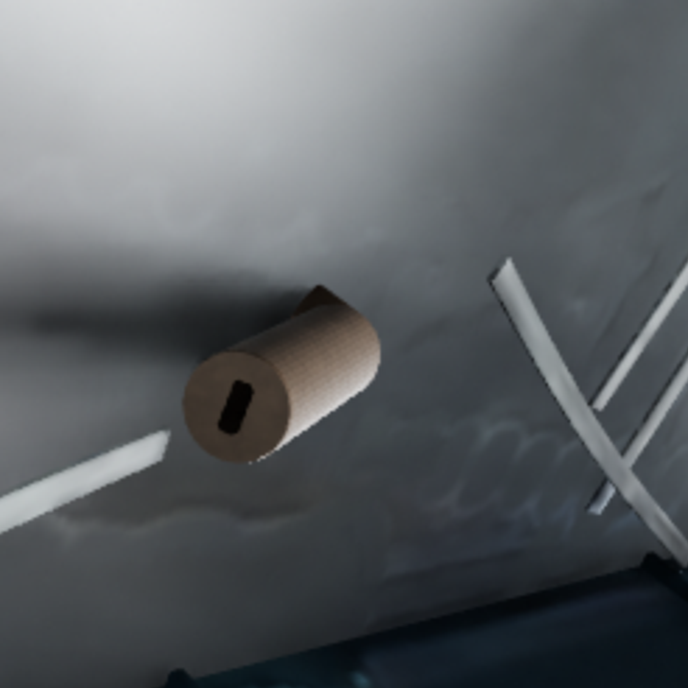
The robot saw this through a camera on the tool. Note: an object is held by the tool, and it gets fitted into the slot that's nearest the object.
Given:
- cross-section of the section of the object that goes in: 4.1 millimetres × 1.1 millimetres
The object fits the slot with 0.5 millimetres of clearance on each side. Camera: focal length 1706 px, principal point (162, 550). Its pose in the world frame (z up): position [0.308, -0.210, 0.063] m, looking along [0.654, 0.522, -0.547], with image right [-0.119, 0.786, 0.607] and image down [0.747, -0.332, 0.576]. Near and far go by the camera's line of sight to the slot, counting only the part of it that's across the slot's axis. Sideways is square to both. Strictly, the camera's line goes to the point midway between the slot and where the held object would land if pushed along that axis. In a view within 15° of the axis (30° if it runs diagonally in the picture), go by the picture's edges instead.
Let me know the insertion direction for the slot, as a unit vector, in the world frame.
[0.37, 0.82, -0.43]

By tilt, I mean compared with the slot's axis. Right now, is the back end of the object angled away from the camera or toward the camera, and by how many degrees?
Away from the camera, 4 degrees

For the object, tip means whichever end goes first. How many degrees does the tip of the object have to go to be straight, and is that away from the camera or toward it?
4°, away from the camera

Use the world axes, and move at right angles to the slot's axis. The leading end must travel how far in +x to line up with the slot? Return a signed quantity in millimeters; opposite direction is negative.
-4.8

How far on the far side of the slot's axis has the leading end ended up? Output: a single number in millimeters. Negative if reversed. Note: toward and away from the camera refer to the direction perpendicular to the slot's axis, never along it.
7.5

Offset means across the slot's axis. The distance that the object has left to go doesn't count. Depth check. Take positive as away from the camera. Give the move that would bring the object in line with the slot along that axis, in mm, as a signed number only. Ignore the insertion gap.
-7.5
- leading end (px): (161, 443)
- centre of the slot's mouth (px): (235, 407)
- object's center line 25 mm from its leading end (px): (31, 507)
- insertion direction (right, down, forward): [0.34, -0.25, 0.91]
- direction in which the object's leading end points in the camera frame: [0.40, -0.25, 0.88]
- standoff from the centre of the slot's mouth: 1.2 mm
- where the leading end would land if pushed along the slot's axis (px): (165, 440)
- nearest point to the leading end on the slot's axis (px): (231, 410)
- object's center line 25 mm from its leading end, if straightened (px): (51, 505)
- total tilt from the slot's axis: 4°
